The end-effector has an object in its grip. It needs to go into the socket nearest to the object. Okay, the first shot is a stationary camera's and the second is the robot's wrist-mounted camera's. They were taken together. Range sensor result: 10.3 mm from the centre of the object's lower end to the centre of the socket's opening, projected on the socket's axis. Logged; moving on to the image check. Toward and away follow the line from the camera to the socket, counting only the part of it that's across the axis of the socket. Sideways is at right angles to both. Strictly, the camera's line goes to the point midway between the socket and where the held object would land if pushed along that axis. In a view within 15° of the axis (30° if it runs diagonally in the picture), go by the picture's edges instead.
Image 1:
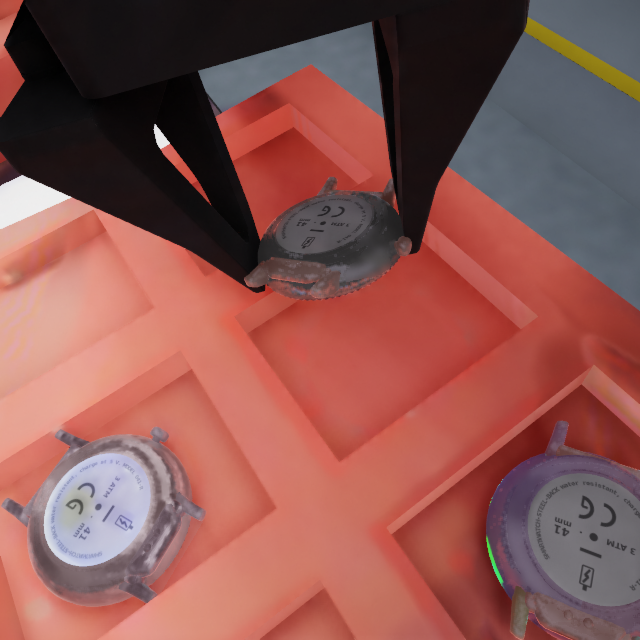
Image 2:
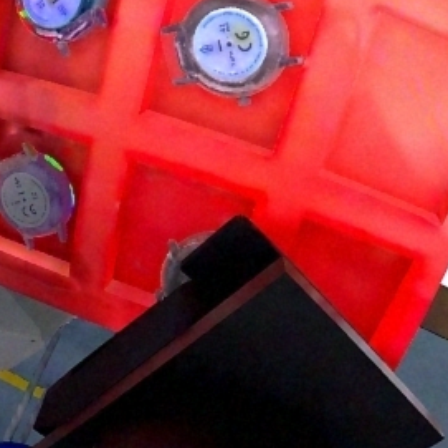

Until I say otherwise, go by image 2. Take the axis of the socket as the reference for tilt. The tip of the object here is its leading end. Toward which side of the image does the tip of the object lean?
Left
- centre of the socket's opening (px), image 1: (379, 316)
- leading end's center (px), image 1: (332, 254)
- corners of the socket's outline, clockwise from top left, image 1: (231, 316), (409, 205), (540, 316), (339, 463)
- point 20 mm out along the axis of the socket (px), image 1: (377, 274)
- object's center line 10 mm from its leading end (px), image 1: (324, 225)
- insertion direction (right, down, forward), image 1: [0.12, 0.53, 0.84]
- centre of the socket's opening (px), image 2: (173, 249)
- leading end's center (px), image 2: (213, 273)
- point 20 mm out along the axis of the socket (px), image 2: (160, 271)
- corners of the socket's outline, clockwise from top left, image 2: (129, 157), (258, 199), (213, 330), (103, 290)
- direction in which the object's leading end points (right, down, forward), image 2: [-0.07, -0.57, 0.82]
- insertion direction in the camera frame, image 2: [0.20, -0.48, 0.86]
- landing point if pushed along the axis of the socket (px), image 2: (217, 262)
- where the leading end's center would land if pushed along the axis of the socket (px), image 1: (336, 275)
